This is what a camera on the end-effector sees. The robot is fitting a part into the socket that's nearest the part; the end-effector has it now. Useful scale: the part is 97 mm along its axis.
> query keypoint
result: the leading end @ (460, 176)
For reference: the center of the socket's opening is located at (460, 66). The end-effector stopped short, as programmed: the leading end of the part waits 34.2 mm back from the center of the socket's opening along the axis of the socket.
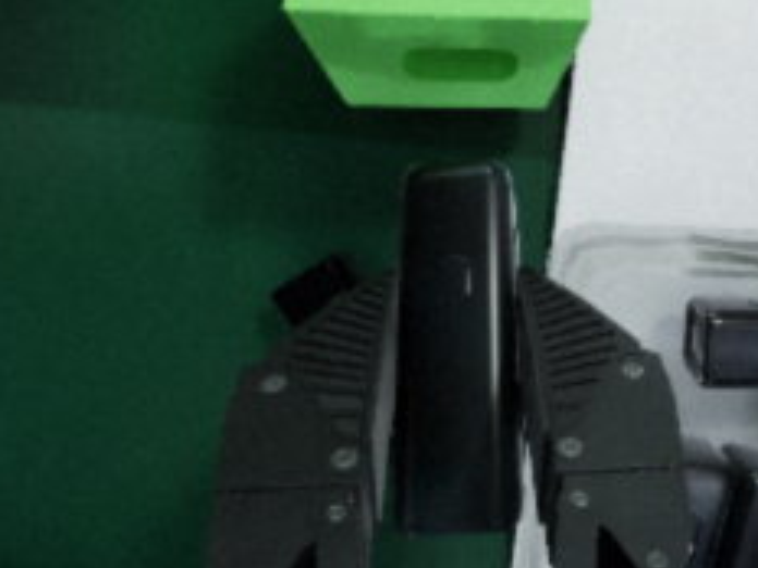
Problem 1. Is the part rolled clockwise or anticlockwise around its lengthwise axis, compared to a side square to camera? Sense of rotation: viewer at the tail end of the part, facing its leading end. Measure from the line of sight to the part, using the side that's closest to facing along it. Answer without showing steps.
anticlockwise
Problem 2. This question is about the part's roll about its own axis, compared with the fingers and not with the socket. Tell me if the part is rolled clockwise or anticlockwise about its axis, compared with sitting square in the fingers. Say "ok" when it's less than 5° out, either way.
anticlockwise
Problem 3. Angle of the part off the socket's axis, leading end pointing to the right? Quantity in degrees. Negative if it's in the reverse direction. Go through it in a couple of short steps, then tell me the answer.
Leading end at (460, 176)
50 mm back along its center line: (461, 342)
If it were straight, that would be at (460, 343)
The difference has a component of 0.8 px to the right
At about 3.52 px/mm, that's 0.8 / 3.52 = 0.2 mm
Its tail end leans asin(0.2 / 50) = 0° that way
=> 0
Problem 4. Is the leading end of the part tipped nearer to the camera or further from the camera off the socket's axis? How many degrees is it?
further, 15°
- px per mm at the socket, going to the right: 3.3
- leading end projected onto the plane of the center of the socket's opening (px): (460, 66)
